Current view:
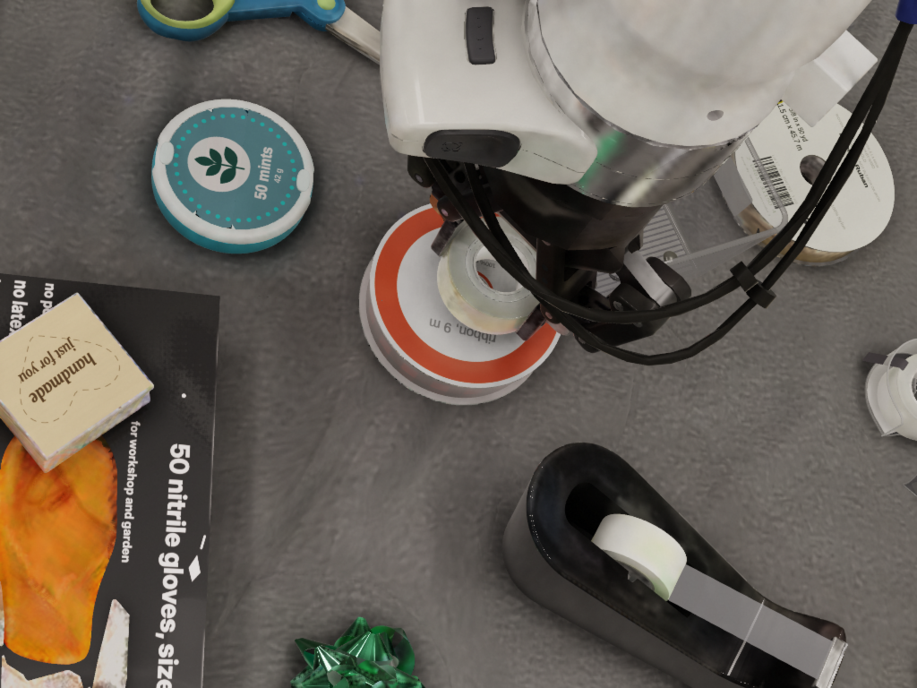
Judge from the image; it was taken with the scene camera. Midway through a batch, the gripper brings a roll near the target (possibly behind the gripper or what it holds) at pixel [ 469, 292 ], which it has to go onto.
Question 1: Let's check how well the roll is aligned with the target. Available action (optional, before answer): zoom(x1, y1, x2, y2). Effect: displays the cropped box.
zoom(210, 90, 640, 520)
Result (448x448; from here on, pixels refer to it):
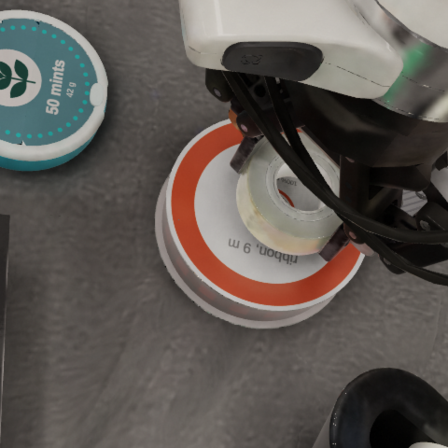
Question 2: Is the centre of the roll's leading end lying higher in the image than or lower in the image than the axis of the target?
Lower
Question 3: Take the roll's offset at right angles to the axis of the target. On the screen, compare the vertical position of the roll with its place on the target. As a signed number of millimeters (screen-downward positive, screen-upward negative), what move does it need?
-1.0 mm
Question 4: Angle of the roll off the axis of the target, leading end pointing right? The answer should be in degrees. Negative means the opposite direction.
1
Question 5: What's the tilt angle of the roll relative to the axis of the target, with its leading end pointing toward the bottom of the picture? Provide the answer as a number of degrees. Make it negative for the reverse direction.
0
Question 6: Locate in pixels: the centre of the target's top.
(269, 210)
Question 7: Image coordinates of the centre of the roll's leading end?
(295, 204)
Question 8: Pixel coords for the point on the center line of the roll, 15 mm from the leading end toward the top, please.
(304, 190)
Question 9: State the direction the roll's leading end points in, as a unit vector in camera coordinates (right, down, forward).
[-0.27, 0.37, 0.89]
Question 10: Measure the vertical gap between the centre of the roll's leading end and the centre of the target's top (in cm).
1.24 cm
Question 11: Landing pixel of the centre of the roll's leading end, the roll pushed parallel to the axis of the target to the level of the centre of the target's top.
(287, 214)
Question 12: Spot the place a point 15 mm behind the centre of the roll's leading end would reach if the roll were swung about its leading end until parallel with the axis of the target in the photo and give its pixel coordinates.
(305, 190)
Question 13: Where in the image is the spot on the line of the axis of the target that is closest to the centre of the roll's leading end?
(277, 200)
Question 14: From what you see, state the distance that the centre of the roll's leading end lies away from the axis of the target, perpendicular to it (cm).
0.85 cm
